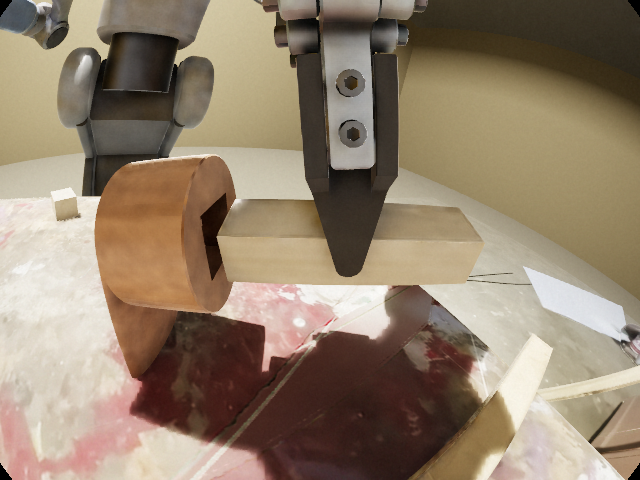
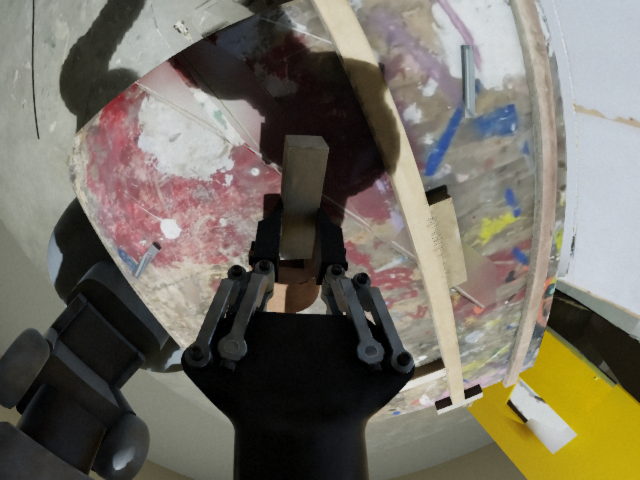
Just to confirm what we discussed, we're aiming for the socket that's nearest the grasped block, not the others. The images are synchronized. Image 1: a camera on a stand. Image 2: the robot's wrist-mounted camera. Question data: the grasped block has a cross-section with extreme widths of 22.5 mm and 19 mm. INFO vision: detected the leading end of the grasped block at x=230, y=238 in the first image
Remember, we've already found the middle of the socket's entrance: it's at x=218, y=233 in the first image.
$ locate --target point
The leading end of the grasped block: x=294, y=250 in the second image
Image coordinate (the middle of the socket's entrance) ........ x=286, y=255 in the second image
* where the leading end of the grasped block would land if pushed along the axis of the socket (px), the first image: x=213, y=238
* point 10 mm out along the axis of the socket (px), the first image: x=244, y=233
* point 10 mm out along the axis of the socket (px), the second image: x=287, y=245
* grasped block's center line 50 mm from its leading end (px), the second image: x=300, y=191
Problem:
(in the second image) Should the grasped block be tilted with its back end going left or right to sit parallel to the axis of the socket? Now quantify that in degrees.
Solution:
left, 1 deg
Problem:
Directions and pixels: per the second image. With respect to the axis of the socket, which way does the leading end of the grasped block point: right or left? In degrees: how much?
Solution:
left, 1 deg
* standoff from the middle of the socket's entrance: 6.4 mm
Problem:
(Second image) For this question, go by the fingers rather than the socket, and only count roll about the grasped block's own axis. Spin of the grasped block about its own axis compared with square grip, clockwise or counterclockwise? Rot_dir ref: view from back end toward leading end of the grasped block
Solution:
counterclockwise
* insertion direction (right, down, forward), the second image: [-0.12, 0.75, 0.65]
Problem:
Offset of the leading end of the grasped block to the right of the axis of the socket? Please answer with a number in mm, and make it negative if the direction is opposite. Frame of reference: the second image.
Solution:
+5.2
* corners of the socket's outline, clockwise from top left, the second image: x=270, y=243, x=305, y=246, x=304, y=268, x=266, y=265
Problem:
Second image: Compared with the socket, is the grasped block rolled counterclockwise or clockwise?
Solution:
counterclockwise
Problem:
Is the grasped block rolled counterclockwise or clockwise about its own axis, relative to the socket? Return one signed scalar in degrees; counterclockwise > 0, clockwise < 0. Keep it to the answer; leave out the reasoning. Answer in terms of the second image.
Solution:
+12
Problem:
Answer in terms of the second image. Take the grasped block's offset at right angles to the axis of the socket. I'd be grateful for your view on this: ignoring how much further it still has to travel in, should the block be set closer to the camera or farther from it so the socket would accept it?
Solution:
farther
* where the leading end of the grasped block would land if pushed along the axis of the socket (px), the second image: x=293, y=256
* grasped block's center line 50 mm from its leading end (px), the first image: x=377, y=242
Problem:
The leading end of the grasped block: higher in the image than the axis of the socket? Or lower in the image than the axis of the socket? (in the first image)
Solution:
lower
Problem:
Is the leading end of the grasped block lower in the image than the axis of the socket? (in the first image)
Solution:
yes
